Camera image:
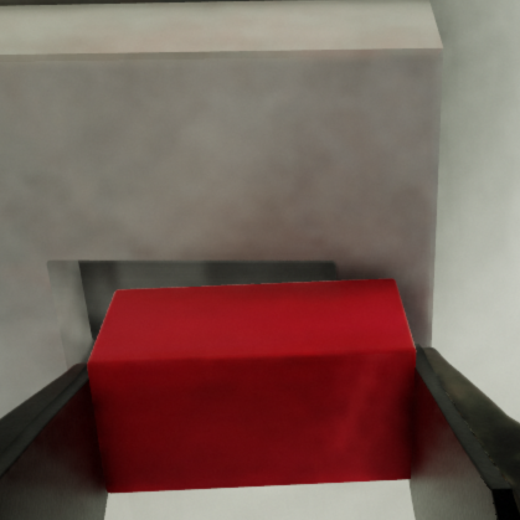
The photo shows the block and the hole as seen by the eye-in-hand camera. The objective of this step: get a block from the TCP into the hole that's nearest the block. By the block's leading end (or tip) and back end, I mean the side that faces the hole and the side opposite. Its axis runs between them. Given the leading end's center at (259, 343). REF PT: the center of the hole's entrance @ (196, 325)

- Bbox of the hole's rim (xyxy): [45, 260, 338, 387]
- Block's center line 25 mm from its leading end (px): (256, 423)
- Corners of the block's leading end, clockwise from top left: (114, 288), (395, 276), (393, 394), (130, 405)
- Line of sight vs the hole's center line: 35 degrees
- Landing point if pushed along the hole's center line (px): (261, 331)
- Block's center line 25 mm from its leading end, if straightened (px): (240, 432)
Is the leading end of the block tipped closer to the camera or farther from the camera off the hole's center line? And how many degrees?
Farther, 5 degrees
